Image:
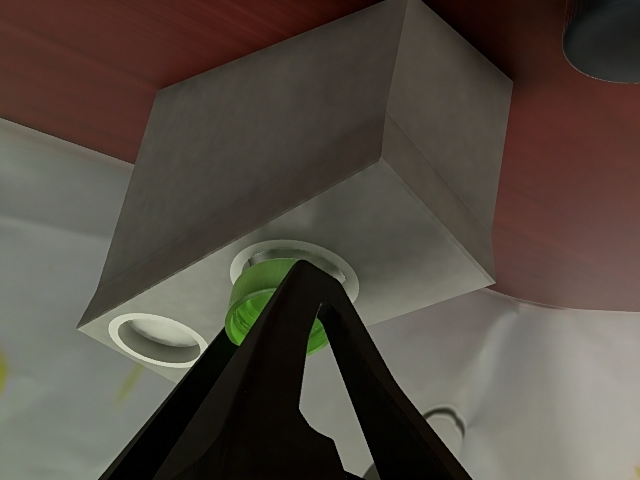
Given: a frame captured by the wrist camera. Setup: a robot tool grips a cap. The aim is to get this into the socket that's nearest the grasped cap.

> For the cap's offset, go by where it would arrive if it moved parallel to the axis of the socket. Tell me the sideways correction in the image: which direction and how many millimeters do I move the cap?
Right, 2.2 mm

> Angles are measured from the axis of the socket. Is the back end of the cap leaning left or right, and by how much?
Right, 8°

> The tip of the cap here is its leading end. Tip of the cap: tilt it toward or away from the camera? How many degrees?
Toward, 9°

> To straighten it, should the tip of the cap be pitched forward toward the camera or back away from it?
The tip should be pitched forward toward the camera.
